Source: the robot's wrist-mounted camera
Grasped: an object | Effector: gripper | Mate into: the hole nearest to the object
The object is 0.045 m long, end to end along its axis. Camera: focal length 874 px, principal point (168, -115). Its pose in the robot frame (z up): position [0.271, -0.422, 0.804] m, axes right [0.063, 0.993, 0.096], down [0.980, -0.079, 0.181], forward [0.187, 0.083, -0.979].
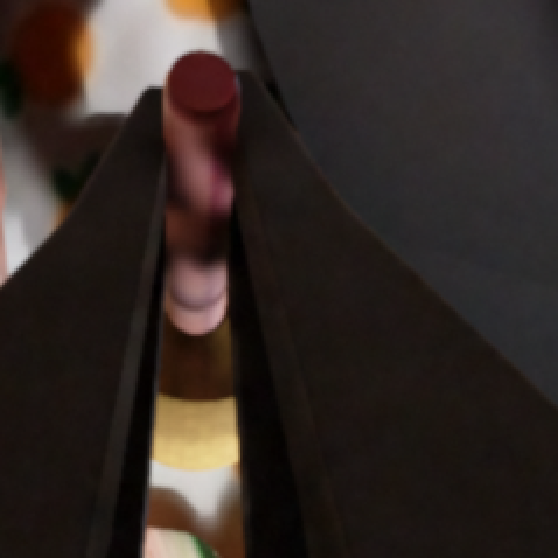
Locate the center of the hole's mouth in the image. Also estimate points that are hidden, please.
(197, 291)
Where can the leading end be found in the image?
(194, 299)
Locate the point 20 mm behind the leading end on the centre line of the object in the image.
(198, 216)
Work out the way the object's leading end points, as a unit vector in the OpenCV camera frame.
[0.00, 0.79, 0.61]
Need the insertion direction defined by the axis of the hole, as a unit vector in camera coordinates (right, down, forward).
[-0.02, 0.81, 0.59]
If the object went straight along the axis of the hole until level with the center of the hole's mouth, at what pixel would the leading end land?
(193, 324)
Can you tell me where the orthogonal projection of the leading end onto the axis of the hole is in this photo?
(199, 267)
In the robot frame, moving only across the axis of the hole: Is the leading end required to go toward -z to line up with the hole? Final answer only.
Yes
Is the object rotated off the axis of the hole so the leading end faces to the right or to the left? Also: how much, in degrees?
0°
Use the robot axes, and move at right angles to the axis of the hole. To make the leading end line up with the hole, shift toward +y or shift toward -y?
+y
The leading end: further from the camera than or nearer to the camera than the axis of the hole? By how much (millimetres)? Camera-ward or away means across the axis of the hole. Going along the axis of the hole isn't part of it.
Nearer, 4.7 mm
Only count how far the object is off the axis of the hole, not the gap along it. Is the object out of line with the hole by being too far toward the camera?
Yes
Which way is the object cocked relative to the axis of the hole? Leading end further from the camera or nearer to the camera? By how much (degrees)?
Further, 1°
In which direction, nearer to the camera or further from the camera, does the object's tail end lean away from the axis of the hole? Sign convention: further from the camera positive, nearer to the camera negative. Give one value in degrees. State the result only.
-1
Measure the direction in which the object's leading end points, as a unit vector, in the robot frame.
[0.89, -0.02, -0.46]
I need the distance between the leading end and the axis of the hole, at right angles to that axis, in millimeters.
4.7 mm
